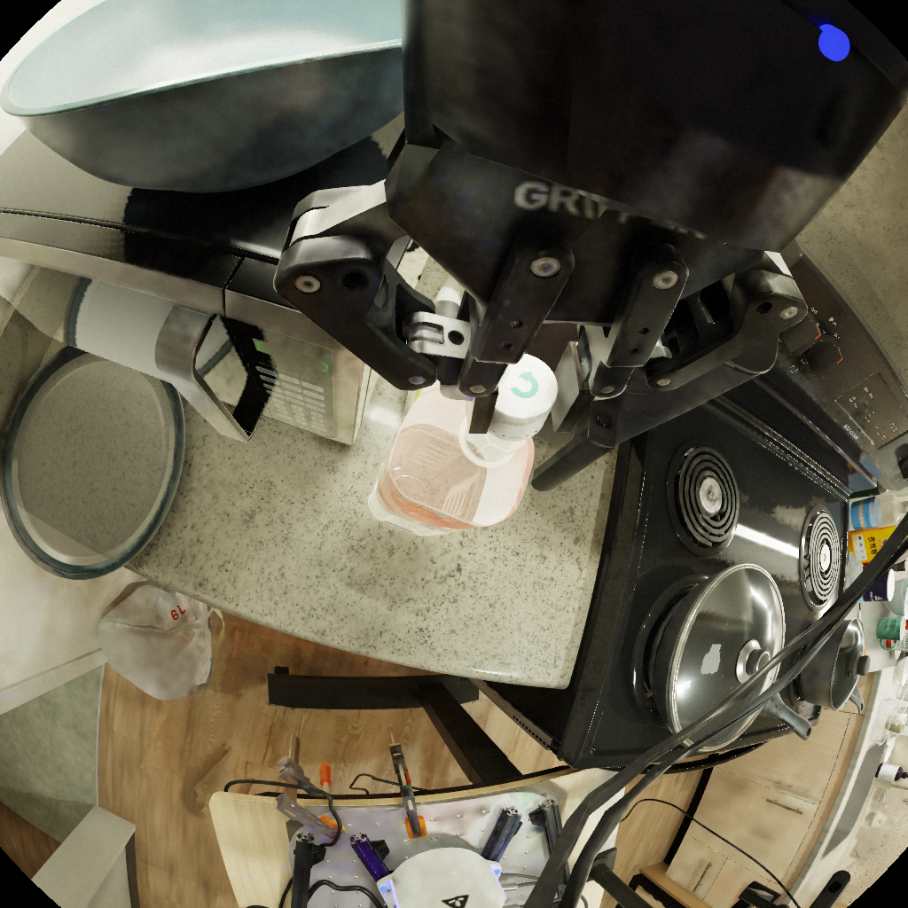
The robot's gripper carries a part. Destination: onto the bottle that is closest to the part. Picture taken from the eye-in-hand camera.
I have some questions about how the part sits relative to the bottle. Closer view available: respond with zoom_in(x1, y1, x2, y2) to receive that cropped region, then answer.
zoom_in(440, 370, 570, 500)
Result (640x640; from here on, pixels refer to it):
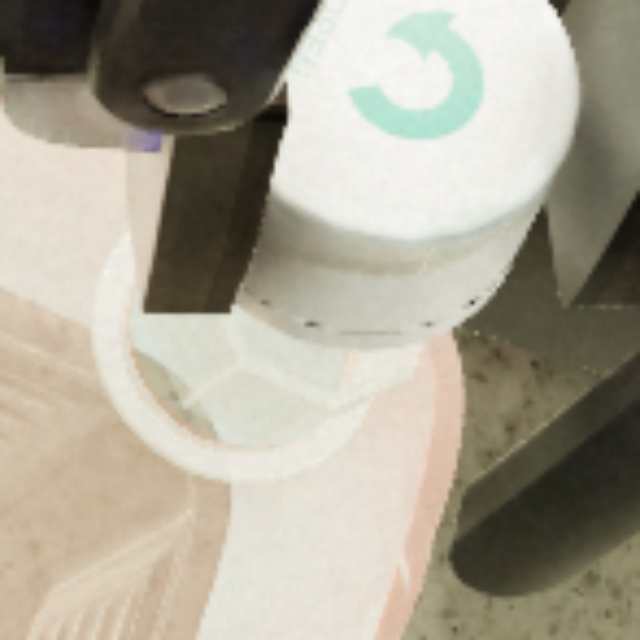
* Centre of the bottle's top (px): (325, 283)
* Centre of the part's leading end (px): (351, 191)
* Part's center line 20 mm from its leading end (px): (389, 86)
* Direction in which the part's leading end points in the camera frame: [-0.02, 0.32, 0.95]
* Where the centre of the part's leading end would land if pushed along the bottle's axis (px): (270, 256)
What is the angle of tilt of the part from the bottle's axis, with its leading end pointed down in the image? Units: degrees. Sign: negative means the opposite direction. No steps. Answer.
6
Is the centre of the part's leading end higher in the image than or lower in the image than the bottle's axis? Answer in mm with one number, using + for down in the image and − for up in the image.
-2
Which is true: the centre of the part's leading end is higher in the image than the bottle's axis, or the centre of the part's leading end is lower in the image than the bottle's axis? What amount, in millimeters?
Higher, 2 mm
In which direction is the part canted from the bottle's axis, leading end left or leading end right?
Right
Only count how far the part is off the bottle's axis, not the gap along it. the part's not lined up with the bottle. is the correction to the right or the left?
to the right
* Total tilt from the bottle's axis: 15°
